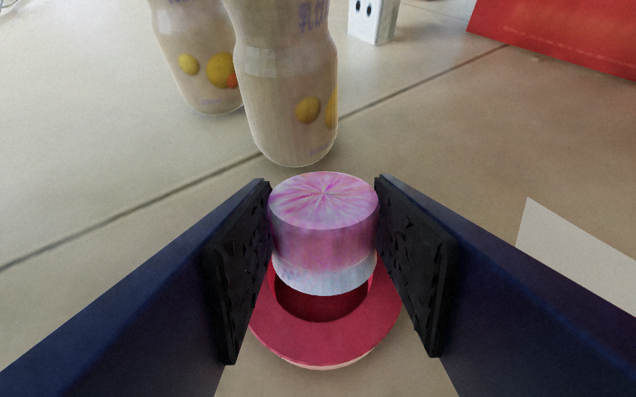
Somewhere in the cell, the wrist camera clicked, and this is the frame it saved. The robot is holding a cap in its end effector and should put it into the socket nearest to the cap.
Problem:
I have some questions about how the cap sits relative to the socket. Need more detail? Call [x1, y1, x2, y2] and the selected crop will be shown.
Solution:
[190, 167, 420, 397]
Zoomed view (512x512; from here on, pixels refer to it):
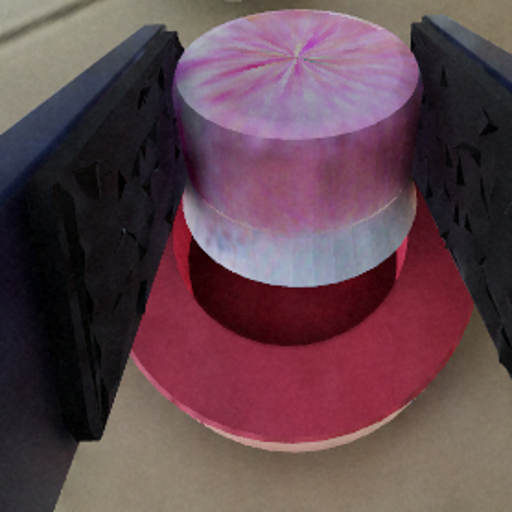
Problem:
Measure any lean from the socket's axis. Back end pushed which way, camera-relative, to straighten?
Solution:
Toward the camera.
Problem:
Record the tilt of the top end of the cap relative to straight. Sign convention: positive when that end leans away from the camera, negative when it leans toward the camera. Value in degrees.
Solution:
19°
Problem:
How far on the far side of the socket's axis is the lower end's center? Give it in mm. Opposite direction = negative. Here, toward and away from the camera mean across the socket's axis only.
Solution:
1.8
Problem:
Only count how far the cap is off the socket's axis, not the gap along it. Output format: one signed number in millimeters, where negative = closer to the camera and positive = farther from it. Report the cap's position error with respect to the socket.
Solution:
1.8
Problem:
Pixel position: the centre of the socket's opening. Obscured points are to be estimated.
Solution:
(289,217)
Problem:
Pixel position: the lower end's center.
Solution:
(299,186)
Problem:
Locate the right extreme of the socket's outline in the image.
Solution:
(405,210)
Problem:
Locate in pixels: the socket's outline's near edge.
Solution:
(296,346)
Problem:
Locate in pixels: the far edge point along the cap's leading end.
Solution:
(292,116)
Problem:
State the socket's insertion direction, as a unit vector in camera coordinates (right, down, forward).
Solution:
[0.04, 0.62, 0.78]
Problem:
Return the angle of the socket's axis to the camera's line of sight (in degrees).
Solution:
23
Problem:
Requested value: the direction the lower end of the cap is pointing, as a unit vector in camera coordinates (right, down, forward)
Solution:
[0.02, 0.84, 0.54]
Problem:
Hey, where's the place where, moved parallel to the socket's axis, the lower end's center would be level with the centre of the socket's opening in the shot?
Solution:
(300,207)
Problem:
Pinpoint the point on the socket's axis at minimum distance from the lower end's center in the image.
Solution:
(287,196)
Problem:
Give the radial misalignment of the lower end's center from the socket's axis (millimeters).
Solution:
2.7
